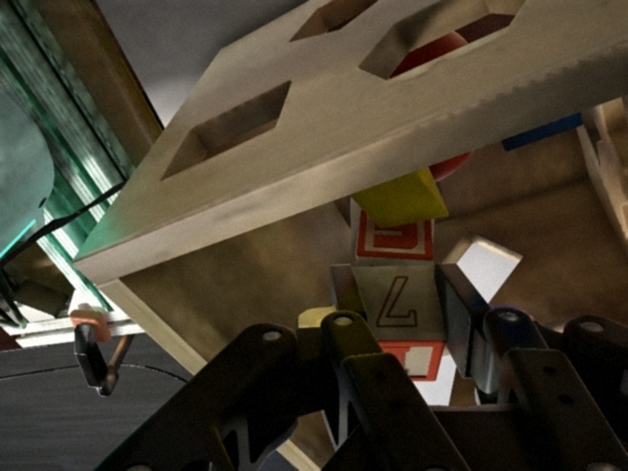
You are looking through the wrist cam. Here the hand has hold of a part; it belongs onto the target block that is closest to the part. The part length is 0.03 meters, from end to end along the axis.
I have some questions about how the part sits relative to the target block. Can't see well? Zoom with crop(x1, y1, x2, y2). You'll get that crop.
crop(280, 180, 490, 390)
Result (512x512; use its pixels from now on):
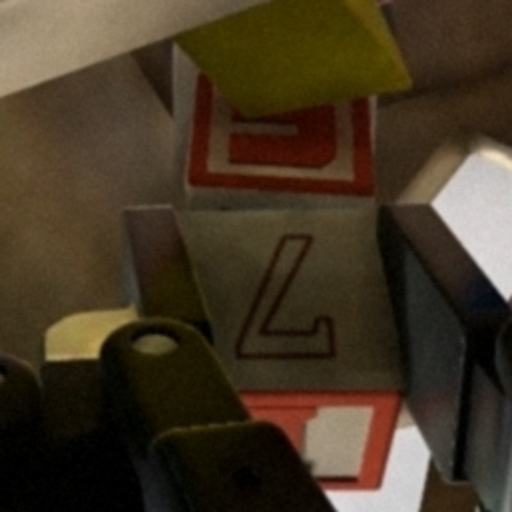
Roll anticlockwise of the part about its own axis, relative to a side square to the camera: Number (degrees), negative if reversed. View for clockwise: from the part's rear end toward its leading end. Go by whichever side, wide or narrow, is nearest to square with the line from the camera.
-5
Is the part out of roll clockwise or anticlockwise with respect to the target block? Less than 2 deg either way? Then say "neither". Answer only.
neither
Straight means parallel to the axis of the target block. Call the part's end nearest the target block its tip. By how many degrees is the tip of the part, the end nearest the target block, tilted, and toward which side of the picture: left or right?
5° to the left
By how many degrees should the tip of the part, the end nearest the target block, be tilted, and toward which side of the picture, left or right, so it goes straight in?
5° to the right
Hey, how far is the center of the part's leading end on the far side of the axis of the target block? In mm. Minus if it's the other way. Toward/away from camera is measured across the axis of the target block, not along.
-9.9
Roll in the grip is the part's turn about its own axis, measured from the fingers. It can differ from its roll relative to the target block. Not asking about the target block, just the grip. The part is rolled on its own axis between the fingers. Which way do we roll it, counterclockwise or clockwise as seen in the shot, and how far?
Clockwise, 5°
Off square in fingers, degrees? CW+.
-5°
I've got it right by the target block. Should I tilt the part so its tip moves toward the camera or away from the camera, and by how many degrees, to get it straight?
Tip away from the camera, 9°
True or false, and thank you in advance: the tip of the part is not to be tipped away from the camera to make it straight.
False
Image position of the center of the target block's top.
(274, 256)
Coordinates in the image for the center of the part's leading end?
(270, 265)
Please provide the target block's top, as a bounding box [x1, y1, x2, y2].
[183, 183, 377, 322]
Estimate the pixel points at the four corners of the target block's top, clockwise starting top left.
(184, 183), (377, 195), (358, 322), (183, 310)
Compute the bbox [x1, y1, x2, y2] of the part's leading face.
[170, 204, 380, 318]
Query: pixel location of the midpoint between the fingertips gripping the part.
(272, 269)
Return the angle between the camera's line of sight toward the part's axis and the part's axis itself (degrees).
56 deg
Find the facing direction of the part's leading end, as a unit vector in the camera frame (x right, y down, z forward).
[0.04, -0.76, 0.65]
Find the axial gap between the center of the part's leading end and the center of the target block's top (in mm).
11.4 mm
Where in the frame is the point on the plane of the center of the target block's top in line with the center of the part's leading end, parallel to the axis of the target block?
(271, 213)
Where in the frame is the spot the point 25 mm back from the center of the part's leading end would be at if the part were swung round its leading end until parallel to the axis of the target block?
(266, 397)
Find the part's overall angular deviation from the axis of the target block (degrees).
10 deg
